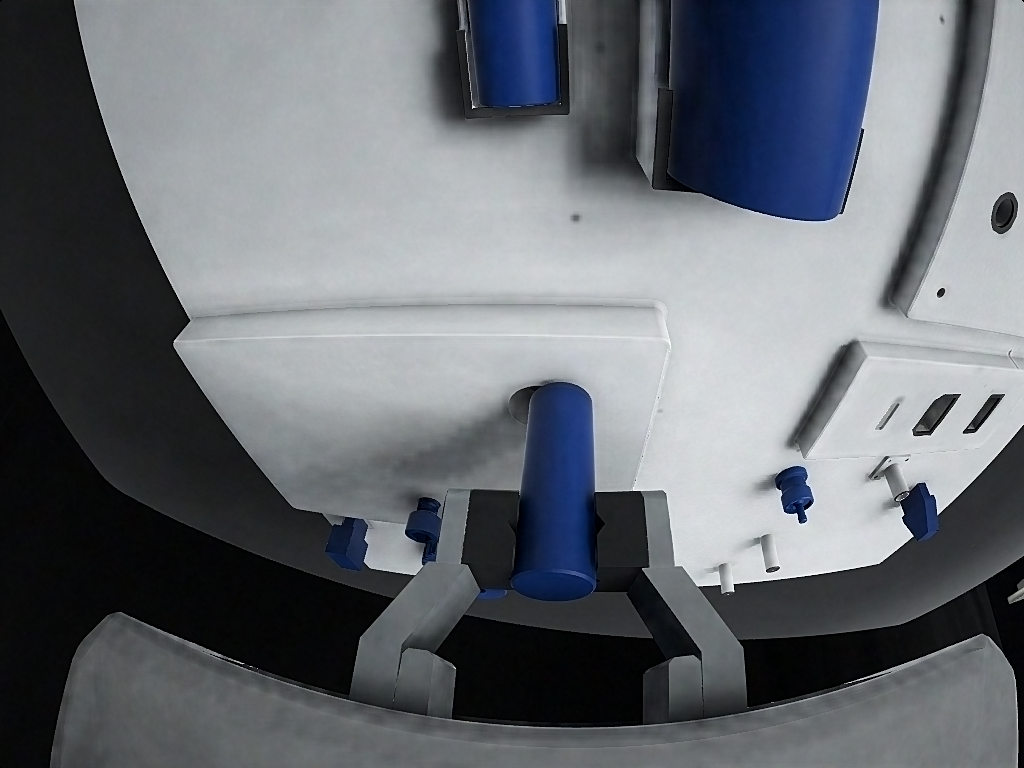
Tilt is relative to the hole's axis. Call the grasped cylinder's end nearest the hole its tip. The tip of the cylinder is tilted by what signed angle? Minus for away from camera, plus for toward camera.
-4°
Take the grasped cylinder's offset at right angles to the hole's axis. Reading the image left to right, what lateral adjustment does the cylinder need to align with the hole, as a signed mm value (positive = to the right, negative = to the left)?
-6 mm
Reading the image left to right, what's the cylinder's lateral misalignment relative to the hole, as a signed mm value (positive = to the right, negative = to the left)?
+6 mm
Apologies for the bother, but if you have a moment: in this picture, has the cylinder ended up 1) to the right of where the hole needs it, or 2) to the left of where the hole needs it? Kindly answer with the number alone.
1
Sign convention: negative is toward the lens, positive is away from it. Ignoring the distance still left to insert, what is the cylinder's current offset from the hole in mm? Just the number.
-4
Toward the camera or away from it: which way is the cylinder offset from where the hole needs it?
Toward
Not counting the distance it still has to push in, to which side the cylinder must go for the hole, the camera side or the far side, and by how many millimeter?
To the far side, 4 mm.
